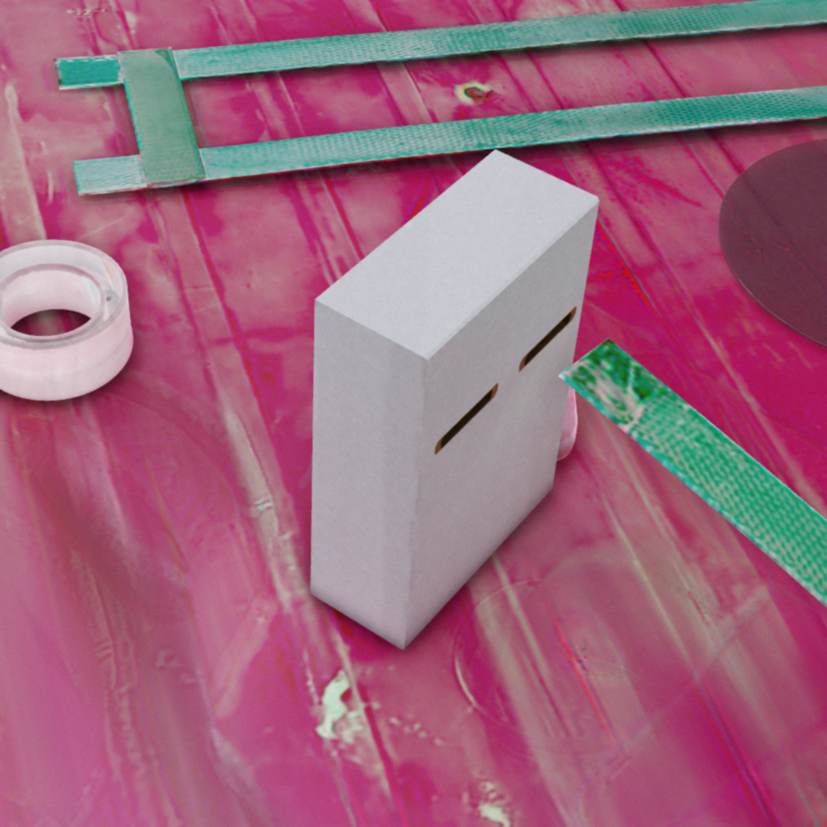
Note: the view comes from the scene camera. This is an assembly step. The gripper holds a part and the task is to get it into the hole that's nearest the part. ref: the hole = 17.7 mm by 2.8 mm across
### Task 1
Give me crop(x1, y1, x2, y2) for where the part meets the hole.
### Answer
crop(447, 200, 827, 580)
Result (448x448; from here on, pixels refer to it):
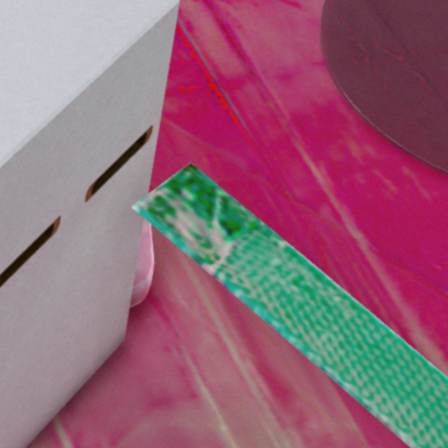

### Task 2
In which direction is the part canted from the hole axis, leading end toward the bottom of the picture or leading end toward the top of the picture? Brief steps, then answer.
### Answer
Leading end at (161, 184)
50 mm back along its center line: (380, 380)
If it were straight, that would be at (422, 317)
The difference has a component of 75.8 px toward the bottom of the picture
At about 6.13 px/mm, that's 75.8 / 6.13 = 12.4 mm
Its tail end leans asin(12.4 / 50) = 14° that way, so its leading end points toward the top of the picture
Final answer: up

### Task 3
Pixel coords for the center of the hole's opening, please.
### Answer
(119, 163)

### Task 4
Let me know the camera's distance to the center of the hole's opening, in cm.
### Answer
34.7 cm

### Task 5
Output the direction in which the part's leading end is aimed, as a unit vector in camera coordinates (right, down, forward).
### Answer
[-0.69, -0.65, 0.31]

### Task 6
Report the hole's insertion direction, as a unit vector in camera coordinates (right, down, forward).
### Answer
[-0.81, -0.44, 0.38]

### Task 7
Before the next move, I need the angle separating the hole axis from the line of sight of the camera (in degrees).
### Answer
70

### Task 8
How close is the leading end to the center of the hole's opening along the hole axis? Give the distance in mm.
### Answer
8.7 mm

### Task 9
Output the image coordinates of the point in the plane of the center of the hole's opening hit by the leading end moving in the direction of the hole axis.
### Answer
(119, 163)
